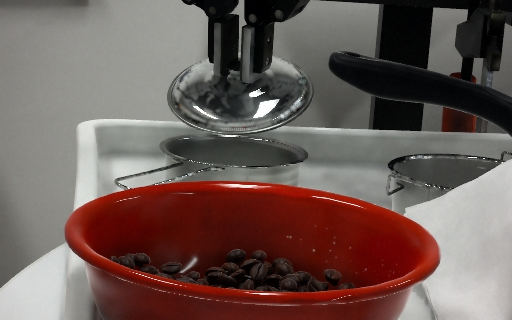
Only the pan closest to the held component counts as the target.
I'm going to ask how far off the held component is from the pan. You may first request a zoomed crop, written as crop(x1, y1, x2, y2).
crop(120, 10, 380, 270)
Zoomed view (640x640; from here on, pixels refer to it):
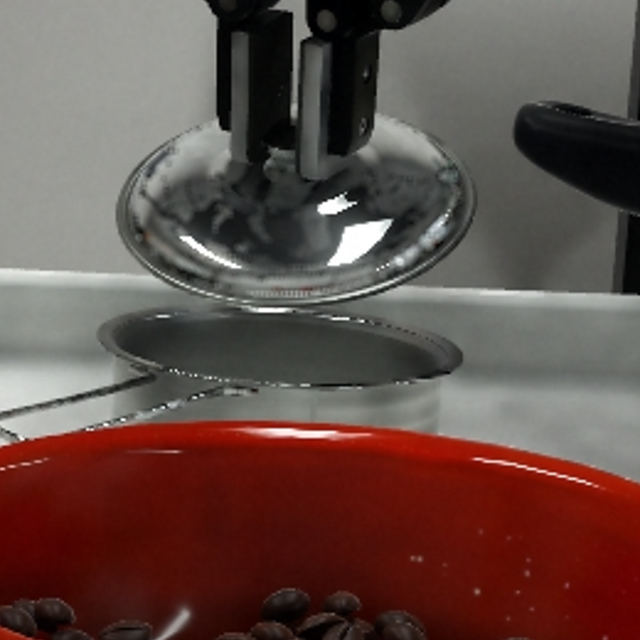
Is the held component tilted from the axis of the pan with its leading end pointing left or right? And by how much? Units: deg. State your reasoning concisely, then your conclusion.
Leading end at (296, 206)
20 mm back along its center line: (292, 142)
If it were straight, that would be at (301, 131)
The difference has a component of 8.3 px left
At about 3.83 px/mm, that's 8.3 / 3.83 = 2.2 mm
Its top leans asin(2.2 / 20) = 6° that way, so its leading end points right
So: Right, 6 degrees
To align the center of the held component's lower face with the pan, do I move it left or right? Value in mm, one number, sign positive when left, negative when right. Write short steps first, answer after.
Leading end at (296, 206), pan at (279, 342)
Gap along the axis ≈ 37.7 mm
Pushed straight on, it lands at (287, 346)
Its miss has a component of 7.5 px right
Scale that way ≈ 3.74 px/mm
Offset = 7.5 / 3.74 = 2.0 mm
So: 2.0
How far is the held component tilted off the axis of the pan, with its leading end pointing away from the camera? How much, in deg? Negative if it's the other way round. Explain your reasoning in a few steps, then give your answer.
If it were straight, the held component would be seen about 80° from end-on
It's seen about 56° from end-on
Its top leans 80 - 56 = 24° toward the camera, so its leading end points away from the camera
So: 24
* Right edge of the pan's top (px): (464, 354)
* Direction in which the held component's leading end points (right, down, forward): [0.05, 0.80, 0.60]
